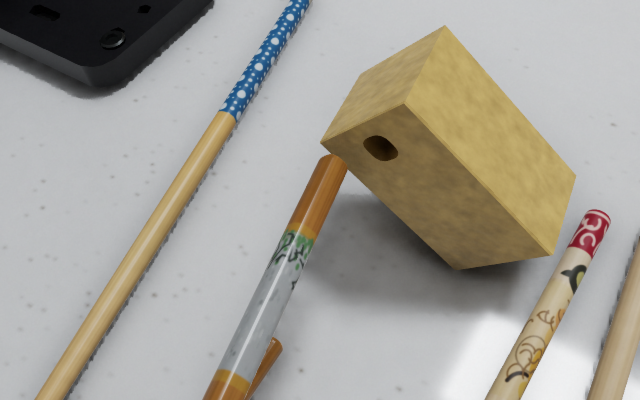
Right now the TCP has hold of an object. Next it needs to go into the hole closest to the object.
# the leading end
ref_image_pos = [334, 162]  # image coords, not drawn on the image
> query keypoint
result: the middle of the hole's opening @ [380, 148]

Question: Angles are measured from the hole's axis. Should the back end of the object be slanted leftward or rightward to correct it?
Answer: It should be slanted leftward.
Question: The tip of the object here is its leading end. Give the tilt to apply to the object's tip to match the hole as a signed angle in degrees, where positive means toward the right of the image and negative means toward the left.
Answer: +4°
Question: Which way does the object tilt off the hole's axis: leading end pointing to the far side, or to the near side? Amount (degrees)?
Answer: far side, 2 degrees
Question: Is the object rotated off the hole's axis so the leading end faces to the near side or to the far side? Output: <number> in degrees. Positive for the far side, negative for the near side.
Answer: +2
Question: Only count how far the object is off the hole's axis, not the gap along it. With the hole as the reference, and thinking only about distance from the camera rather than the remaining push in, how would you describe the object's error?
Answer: Further from the camera than the target
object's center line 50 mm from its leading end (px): [246, 349]
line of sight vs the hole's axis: 53 degrees
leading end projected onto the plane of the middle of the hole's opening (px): [345, 142]
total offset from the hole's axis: 9.3 mm
